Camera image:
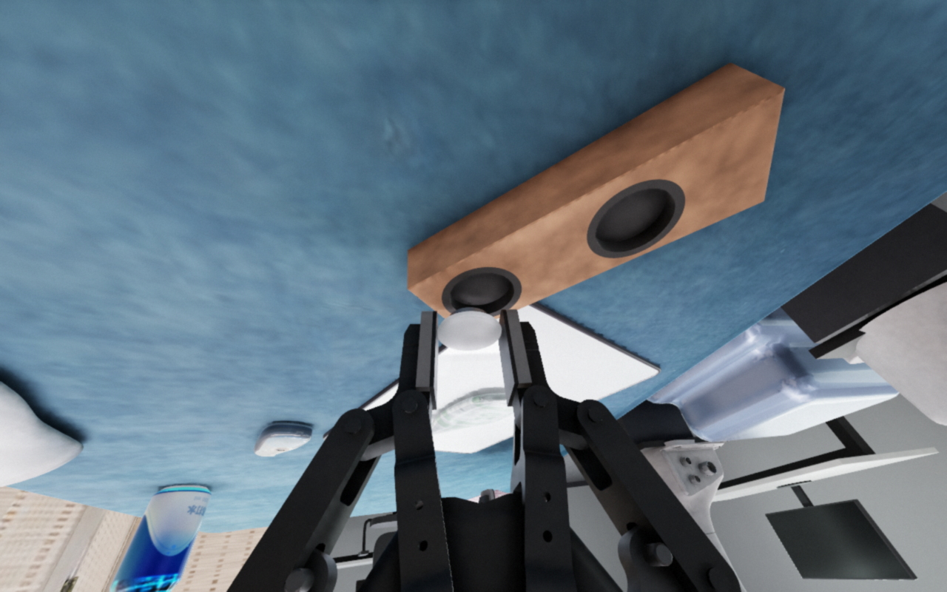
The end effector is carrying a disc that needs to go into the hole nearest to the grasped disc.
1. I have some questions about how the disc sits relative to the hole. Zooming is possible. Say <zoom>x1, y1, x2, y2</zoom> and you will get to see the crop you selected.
<zoom>380, 230, 540, 390</zoom>
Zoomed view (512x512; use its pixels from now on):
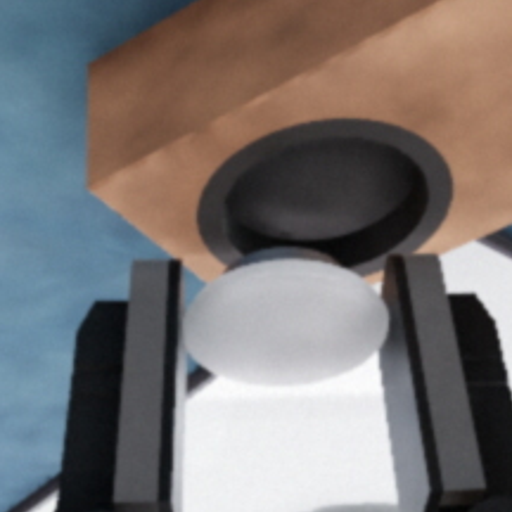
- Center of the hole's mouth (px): (326, 210)
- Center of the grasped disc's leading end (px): (283, 286)
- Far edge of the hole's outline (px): (334, 271)
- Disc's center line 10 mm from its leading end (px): (286, 344)

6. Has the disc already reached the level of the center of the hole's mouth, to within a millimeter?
No
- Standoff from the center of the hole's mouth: 13.8 mm
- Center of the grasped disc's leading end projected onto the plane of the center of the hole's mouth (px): (273, 214)

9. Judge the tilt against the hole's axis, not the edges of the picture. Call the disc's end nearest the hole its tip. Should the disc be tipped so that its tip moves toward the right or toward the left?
Its tip should move toward the left.

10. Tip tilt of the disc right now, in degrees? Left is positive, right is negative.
-4°

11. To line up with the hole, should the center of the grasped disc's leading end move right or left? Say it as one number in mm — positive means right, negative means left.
8.3

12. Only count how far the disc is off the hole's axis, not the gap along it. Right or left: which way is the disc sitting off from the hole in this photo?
left
